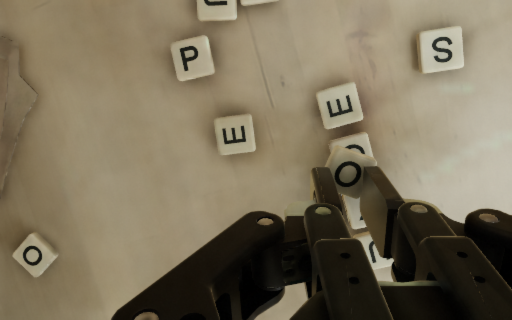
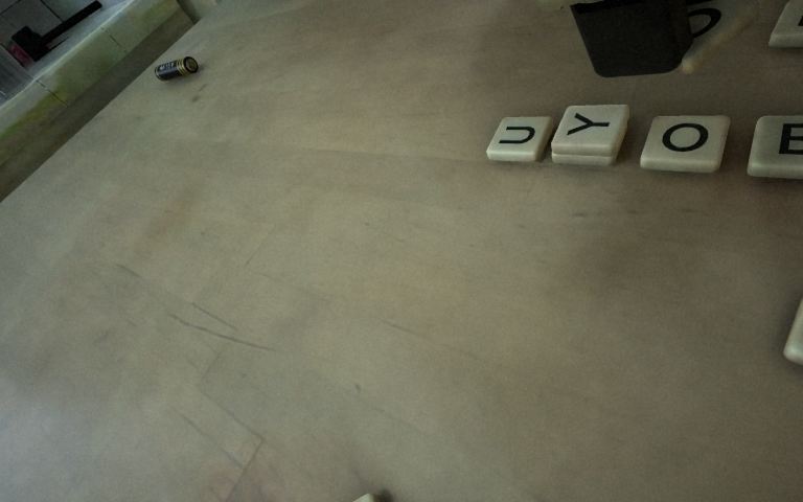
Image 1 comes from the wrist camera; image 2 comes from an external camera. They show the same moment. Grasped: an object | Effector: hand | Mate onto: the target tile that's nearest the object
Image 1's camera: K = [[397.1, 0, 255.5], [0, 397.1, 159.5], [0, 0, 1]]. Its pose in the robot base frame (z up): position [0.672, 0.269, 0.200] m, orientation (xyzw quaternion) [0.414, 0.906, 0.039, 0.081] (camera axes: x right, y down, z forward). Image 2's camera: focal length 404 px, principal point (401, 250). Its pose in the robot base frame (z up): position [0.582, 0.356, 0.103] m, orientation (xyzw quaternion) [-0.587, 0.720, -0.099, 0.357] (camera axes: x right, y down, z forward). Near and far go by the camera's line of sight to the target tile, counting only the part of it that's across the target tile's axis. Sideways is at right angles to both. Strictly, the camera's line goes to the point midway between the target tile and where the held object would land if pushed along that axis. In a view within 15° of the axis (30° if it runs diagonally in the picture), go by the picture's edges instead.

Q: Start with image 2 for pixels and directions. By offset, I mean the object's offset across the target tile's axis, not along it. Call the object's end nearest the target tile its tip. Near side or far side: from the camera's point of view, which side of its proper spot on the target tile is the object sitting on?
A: Far side

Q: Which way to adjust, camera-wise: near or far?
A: Near.

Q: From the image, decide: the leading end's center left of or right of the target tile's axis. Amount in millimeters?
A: Left, 1.1 mm

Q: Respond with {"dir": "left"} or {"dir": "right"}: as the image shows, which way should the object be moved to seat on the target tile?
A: {"dir": "right"}

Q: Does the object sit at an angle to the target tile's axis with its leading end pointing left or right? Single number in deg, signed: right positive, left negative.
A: 16

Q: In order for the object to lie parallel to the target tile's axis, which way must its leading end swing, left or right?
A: Left
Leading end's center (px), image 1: (346, 170)
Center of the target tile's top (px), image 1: (352, 155)
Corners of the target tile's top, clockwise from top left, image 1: (328, 142), (367, 131), (377, 169), (338, 179)
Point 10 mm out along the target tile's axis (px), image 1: (355, 158)
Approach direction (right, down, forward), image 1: [0.12, -0.14, 0.98]
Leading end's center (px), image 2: (693, 41)
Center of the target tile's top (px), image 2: (684, 136)
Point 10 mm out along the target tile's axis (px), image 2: (689, 108)
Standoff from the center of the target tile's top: 25.2 mm
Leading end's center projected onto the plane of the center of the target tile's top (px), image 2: (682, 121)
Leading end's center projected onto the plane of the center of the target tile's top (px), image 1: (340, 162)

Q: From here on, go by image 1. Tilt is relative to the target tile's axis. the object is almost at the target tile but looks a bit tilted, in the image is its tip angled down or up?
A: its tip is angled up.

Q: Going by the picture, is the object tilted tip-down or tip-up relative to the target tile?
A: tip-up
